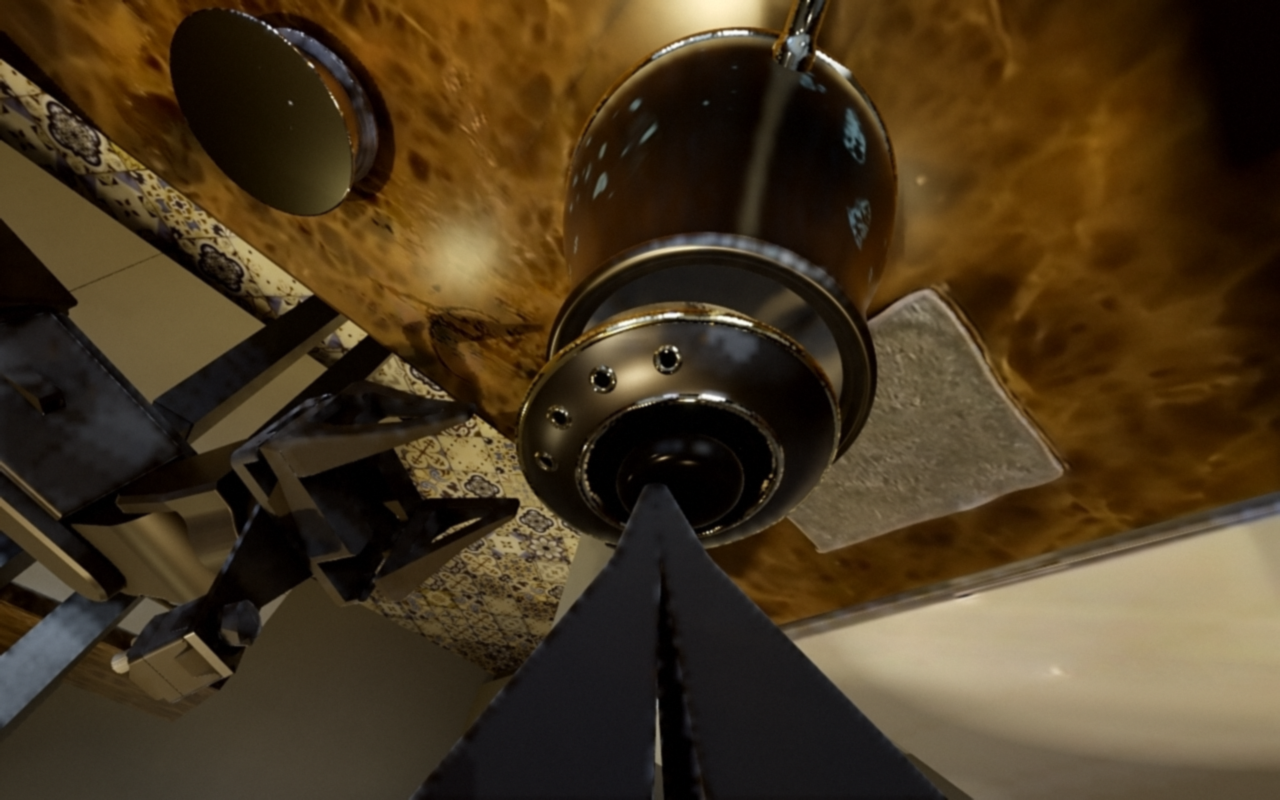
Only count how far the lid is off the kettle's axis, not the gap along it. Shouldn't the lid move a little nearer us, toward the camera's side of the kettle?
Yes
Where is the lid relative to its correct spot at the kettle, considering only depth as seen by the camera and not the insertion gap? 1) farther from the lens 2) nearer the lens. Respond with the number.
1
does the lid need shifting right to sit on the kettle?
yes
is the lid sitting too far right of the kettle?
no
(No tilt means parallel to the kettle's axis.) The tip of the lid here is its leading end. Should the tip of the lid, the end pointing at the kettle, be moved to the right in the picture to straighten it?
Yes
